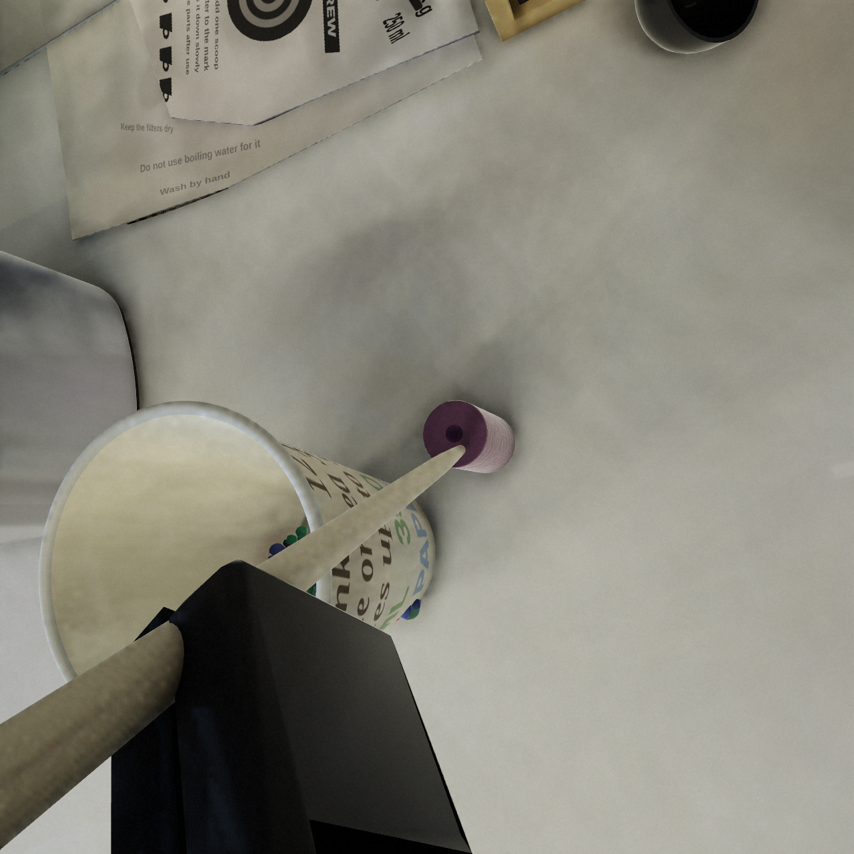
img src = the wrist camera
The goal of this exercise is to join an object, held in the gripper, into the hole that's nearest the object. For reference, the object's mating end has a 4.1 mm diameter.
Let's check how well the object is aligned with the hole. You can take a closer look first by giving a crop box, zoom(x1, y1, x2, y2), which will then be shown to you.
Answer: zoom(430, 390, 530, 490)
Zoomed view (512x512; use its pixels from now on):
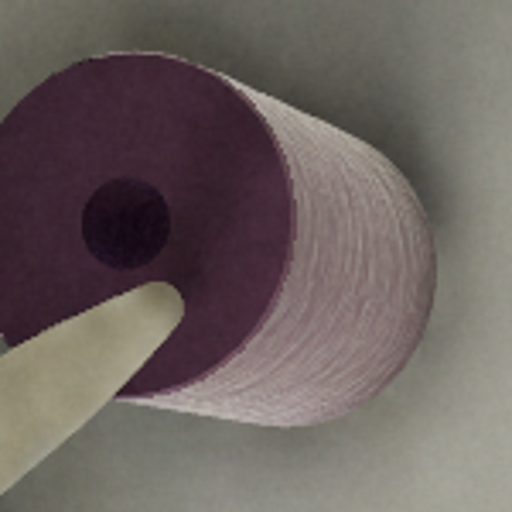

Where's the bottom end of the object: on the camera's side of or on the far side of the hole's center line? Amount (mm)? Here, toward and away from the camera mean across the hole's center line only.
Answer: 4.8 mm to the camera's side

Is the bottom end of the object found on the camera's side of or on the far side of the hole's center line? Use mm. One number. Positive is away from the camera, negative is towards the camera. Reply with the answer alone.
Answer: -4.8

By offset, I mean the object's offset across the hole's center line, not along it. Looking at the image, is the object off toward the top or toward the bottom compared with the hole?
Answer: It's off toward the bottom of the image.

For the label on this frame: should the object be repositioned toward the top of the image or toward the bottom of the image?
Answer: Top

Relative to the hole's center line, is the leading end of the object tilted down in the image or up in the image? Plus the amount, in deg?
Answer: 6° up

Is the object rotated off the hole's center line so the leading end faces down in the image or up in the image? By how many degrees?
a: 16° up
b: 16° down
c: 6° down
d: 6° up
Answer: d

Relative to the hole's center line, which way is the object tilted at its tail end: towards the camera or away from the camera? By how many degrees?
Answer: 13° towards
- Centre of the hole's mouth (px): (125, 223)
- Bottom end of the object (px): (158, 306)
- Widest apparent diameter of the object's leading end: 53 px
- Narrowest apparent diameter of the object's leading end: 52 px
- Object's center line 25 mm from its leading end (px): (104, 346)
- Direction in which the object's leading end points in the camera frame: [0.17, -0.06, 0.98]
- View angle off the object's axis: 9°
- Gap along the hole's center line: 3.2 mm
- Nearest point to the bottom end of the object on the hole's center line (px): (109, 218)
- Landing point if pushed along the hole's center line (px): (174, 310)
